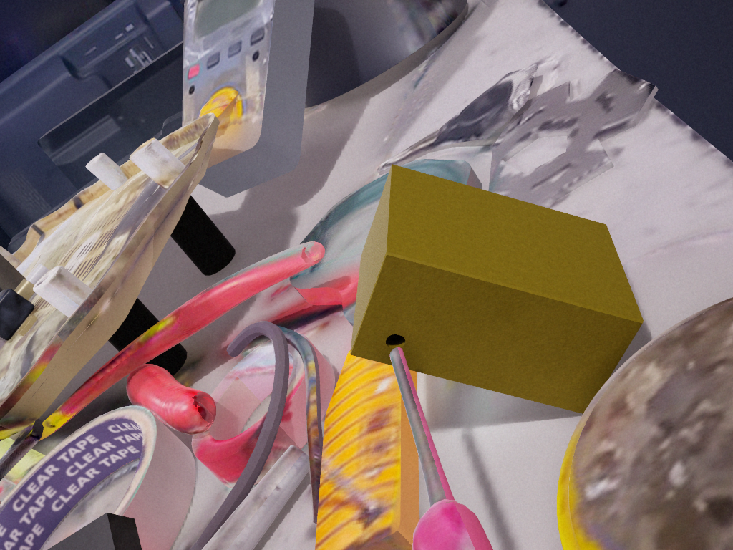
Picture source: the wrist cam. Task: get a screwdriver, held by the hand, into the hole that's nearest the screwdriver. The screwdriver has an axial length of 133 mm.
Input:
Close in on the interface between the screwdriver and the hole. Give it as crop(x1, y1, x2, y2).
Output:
crop(320, 300, 450, 430)
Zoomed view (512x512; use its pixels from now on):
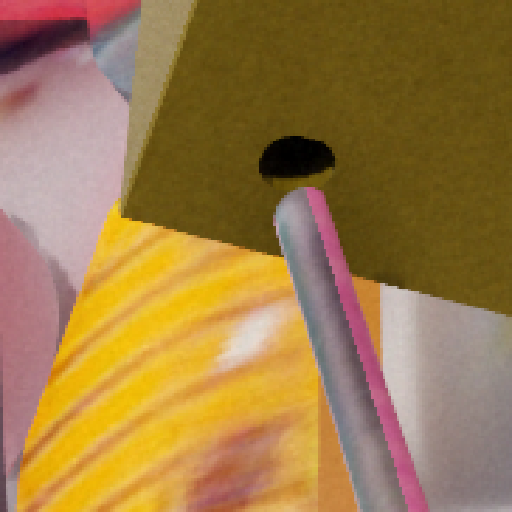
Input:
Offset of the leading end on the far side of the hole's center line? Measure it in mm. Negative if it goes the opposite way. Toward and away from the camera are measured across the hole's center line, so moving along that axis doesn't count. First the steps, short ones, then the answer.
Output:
Leading end at [299, 209], hole at [297, 164]
Gap along the axis ≈ 5.1 mm
Pushed straight in, it lands at [300, 161]
Its miss has a component of 3.3 px to the near side
Scale that way ≈ 11.67 px/mm
Offset = 3.3 / 11.67 = 0.3 mm
=> -0.3
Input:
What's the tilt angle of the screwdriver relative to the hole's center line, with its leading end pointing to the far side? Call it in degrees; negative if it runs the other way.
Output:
4
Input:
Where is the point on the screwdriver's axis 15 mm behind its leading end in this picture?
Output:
[349, 350]
